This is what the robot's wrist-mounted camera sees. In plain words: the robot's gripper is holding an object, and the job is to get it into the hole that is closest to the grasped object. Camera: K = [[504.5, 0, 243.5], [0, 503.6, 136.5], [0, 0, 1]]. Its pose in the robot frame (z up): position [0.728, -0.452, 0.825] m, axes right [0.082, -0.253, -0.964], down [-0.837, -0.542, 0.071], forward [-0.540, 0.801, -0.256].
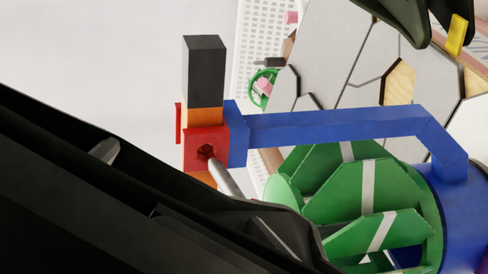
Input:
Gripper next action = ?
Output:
Tilt the object's rear end 9° to the left and 5° toward the viewer, pivoting on its leading end. Move the object 1.0 mm to the left and 2.1 mm toward the viewer. Then push it straight in.
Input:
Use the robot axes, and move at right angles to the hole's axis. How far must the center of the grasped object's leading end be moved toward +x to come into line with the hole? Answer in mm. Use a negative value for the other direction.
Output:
1.7
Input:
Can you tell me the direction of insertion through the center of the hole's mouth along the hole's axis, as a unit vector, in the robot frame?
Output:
[0.00, 1.00, 0.01]
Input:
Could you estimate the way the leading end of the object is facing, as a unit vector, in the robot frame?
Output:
[0.04, 0.98, 0.18]
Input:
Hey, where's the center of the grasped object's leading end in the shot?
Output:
(211, 160)
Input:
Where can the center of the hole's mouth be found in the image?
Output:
(206, 153)
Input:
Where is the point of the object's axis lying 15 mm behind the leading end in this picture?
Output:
(227, 184)
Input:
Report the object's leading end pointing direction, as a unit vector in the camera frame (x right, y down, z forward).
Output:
[-0.42, -0.55, 0.72]
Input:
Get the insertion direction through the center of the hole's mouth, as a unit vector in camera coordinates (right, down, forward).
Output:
[-0.26, -0.54, 0.80]
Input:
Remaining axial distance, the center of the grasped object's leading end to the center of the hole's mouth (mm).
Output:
2.9 mm
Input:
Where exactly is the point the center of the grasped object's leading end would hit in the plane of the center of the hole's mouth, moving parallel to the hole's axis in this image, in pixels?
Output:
(210, 156)
